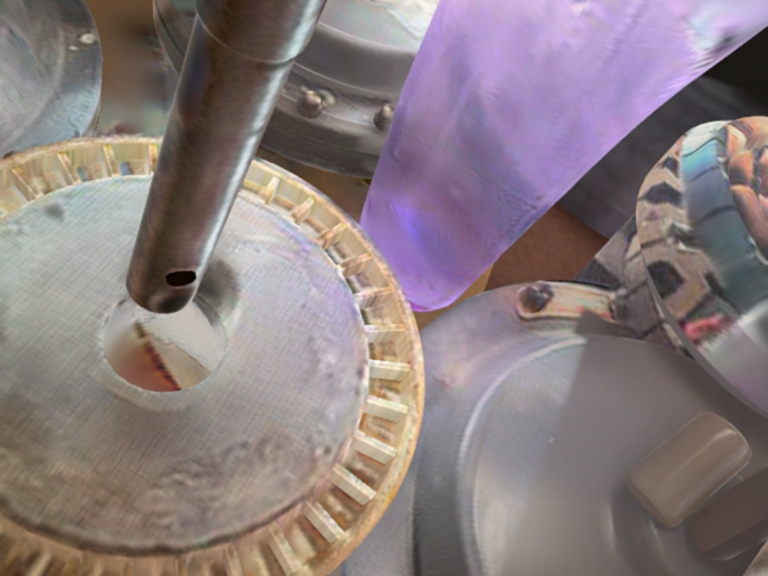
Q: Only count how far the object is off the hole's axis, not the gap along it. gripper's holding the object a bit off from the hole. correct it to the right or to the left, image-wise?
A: to the right
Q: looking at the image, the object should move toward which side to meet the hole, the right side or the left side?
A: the right side
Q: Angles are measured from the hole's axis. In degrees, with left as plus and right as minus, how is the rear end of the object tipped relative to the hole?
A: -7°
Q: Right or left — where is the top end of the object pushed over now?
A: It is pushed over to the right.
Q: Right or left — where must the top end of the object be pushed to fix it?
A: It must be pushed to the left.
